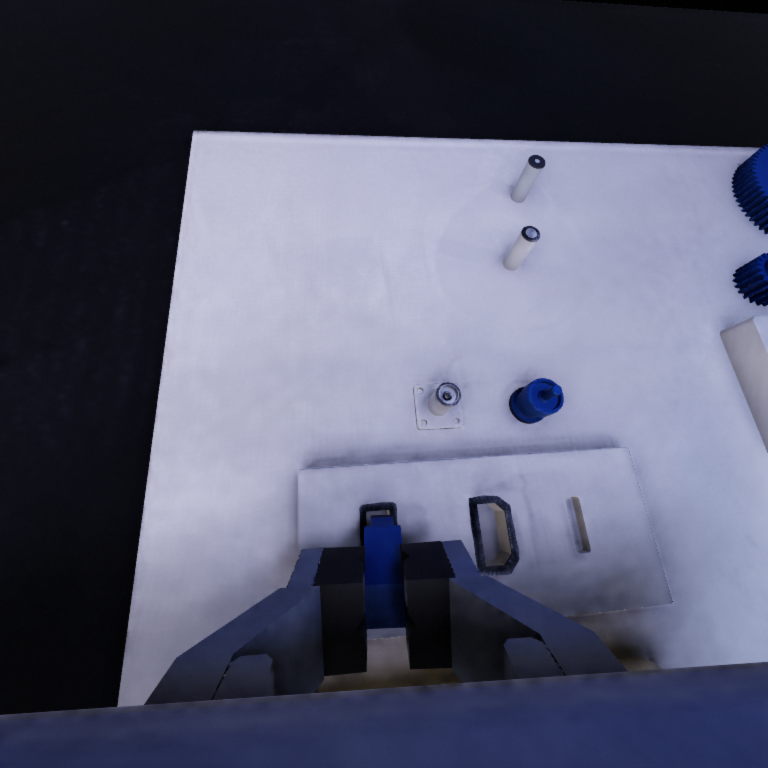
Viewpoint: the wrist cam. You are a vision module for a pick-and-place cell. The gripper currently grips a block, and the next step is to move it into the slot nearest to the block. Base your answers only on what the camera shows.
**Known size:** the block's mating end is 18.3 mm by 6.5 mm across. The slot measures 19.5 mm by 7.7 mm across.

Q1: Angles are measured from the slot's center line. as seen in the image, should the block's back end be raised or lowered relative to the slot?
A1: it should be raised.
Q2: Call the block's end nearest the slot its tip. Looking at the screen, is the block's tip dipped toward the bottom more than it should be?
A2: No
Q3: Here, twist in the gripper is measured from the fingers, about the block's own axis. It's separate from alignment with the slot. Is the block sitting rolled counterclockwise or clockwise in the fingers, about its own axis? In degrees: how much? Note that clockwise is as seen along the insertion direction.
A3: clockwise, 1°
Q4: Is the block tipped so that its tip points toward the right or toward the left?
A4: Its tip points toward the right.
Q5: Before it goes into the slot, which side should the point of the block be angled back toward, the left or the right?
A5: It should be angled back toward the left.
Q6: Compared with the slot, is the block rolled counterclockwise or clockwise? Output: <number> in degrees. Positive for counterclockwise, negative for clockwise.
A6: -2
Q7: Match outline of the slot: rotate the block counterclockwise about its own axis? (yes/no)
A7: yes
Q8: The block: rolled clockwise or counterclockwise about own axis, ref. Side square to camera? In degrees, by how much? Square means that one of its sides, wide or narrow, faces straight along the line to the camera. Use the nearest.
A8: clockwise, 1°
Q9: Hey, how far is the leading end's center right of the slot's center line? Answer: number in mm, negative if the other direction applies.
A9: +0.2
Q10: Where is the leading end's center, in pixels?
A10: (382, 546)
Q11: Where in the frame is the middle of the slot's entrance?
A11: (380, 543)
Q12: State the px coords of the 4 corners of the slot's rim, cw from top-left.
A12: (365, 511), (389, 509), (394, 577), (369, 580)
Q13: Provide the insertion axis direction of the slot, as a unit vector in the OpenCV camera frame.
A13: [-0.08, 0.31, 0.95]
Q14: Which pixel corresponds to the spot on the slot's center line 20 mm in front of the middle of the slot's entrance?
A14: (385, 553)
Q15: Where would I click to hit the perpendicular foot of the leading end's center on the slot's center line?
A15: (381, 546)
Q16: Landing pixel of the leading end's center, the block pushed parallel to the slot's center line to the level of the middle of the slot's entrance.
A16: (380, 543)
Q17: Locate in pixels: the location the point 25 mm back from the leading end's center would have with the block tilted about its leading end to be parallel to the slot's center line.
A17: (391, 561)
